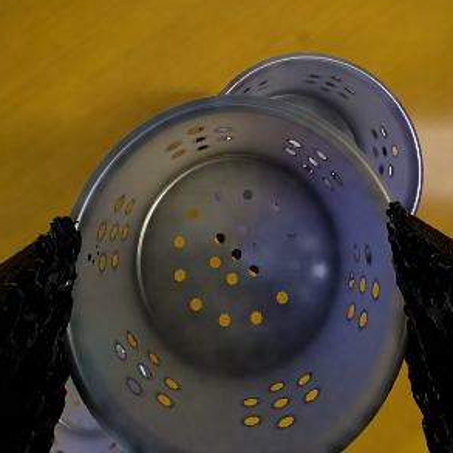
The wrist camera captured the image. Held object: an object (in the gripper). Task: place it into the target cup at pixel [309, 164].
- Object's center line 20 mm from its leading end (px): [236, 258]
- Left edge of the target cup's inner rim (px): [202, 164]
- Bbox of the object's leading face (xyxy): [133, 152, 338, 375]
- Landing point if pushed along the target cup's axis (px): [236, 248]
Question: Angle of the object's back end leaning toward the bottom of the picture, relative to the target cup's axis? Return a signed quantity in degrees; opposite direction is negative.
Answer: -10
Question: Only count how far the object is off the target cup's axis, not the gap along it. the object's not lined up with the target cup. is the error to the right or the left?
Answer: to the left
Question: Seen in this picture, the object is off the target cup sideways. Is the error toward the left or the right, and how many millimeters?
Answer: Toward the left, 23.3 mm
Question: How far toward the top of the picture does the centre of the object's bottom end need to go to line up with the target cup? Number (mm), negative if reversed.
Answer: 25.5
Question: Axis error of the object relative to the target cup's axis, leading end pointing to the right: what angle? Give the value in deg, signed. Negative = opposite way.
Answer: 0
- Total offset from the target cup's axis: 34.5 mm
